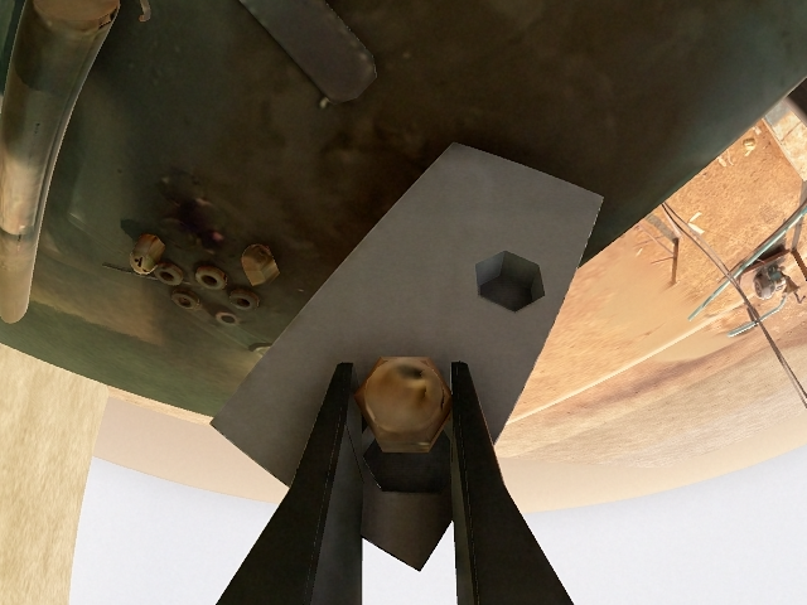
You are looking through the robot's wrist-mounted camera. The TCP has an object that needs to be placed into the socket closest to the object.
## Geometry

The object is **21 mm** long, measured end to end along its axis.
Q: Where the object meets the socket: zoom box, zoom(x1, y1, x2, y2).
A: zoom(290, 300, 540, 550)
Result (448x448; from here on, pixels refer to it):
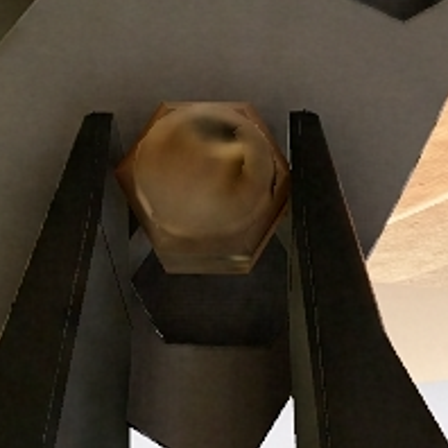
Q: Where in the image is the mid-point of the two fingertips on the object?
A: (210, 183)
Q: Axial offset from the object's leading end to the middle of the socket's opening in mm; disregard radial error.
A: Unclear when looking along the axis: about 0 to 11 mm. A side view would settle it.
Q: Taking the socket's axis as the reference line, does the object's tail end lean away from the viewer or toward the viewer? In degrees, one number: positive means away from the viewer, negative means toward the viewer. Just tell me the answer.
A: -5.1
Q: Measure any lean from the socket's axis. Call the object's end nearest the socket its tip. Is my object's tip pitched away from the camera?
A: Yes.
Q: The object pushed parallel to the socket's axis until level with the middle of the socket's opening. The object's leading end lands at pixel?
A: (210, 224)
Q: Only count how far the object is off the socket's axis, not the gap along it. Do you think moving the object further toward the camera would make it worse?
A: No
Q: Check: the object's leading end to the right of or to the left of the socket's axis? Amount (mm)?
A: Left, 0.2 mm
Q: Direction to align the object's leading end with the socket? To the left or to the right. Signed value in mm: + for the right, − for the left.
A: 0.2
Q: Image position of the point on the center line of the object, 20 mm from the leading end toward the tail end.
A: (201, 160)
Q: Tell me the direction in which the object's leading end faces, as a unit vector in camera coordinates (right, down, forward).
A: [0.04, 0.49, 0.87]
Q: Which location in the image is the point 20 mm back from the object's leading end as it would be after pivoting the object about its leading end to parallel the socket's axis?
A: (201, 143)
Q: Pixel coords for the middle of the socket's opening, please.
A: (216, 262)
